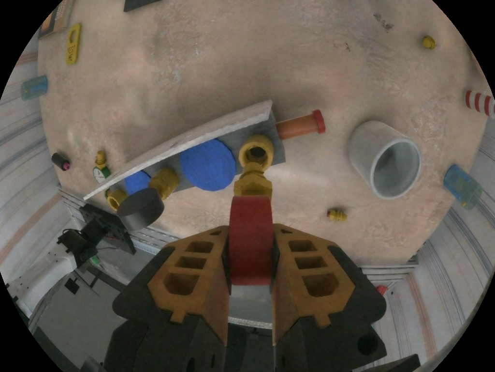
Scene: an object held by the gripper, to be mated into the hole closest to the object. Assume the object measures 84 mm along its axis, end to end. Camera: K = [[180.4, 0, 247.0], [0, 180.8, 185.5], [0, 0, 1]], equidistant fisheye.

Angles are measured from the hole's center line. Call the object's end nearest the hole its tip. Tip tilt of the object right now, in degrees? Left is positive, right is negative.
+10.3°

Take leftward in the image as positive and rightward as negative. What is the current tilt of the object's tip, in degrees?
10.3°

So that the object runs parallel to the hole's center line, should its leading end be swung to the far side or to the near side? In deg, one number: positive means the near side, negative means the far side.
-9.7

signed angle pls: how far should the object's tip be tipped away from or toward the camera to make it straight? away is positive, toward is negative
+9.7°

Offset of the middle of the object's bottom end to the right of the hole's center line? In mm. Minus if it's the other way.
0.5
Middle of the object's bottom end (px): (252, 169)
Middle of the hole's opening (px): (255, 158)
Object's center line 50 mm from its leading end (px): (253, 225)
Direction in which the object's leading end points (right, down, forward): [0.02, -0.69, 0.72]
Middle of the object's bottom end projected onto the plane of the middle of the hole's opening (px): (256, 158)
